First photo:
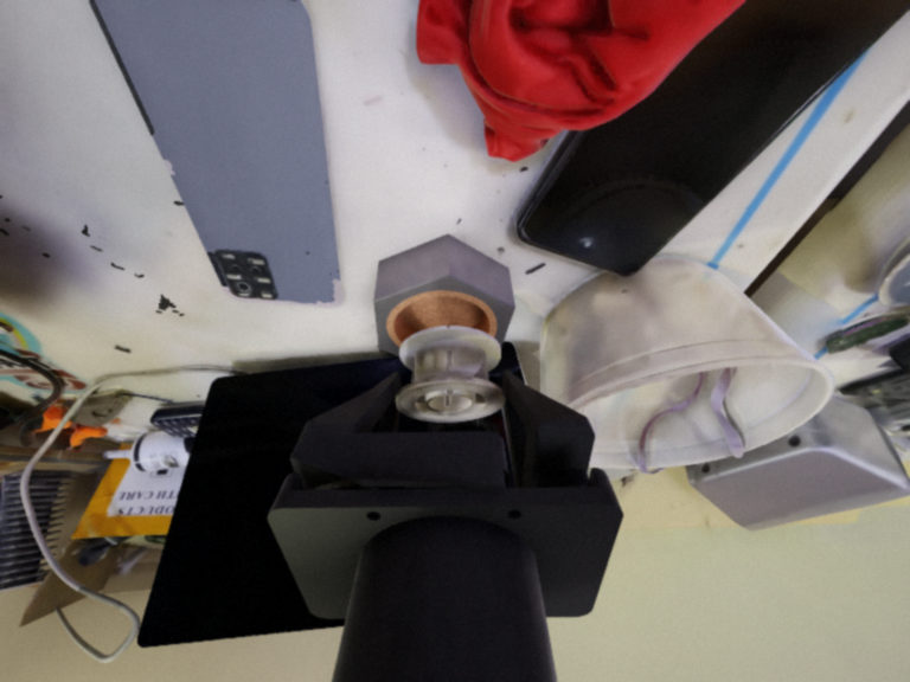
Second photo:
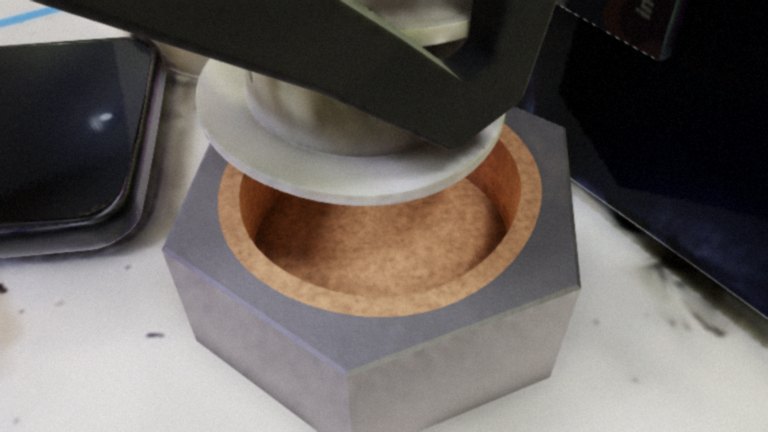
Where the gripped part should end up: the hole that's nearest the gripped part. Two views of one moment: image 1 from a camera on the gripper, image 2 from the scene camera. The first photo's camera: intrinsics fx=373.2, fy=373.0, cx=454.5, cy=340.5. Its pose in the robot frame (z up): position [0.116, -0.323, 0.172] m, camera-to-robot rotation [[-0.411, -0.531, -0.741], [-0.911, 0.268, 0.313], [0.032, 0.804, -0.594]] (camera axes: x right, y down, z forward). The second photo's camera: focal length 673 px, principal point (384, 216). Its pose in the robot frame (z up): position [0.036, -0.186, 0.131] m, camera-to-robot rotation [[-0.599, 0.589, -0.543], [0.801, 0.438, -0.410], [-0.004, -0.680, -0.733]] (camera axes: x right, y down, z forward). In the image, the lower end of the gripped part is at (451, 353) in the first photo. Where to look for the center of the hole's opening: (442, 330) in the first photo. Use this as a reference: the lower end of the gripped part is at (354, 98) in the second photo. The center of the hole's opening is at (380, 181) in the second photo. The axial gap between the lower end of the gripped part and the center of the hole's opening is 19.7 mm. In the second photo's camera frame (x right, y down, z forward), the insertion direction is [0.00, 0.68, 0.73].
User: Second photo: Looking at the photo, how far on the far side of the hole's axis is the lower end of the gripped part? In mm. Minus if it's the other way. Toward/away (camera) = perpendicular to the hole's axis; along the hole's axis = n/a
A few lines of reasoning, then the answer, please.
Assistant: The second photo: leading end at (354, 98), hole at (380, 181)
The first photo: leading end at (451, 353), hole at (442, 330)
Let g be the gap along the axis, d the offset away from the second photo's camera, and s the offset to the right in the second photo
s ≈ -4.8 mm
In the second photo it looks 15.8 mm out along the axis: 0.72 g + 0.7 d + 0.02 s = 15.8
In the first photo it looks 4.4 mm across the axis (right is positive): 0.9 d - 0.44 s = 4.4
Solving: g = 19.6 mm, d = 2.5 mm
So: 2.5
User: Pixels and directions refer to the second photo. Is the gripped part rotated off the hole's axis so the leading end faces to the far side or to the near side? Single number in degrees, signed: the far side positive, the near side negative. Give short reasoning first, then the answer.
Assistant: Leading end at (354, 98)
20 mm back along its center line: (360, 2)
If it were straight, that would be at (350, 2)
The difference has a component of 1.2 px to the far side
At about 3.06 px/mm, that's 1.2 / 3.06 = 0.4 mm
Its rear end leans asin(0.4 / 20) = 1° that way, so its leading end points to the near side
So: -1
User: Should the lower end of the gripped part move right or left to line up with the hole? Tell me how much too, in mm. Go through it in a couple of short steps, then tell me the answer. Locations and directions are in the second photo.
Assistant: Leading end at (354, 98), hole at (380, 181)
Gap along the axis ≈ 19.7 mm
Pushed straight in, it lands at (357, 173)
Its miss has a component of 22.7 px left
Scale that way ≈ 4.75 px/mm
Offset = 22.7 / 4.75 = 4.8 mm
So: 4.8 mm right
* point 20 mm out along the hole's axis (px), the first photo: (443, 357)
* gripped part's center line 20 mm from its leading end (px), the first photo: (451, 386)
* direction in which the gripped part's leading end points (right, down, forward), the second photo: [-0.08, 0.69, 0.72]
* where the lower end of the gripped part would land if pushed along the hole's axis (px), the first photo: (450, 326)
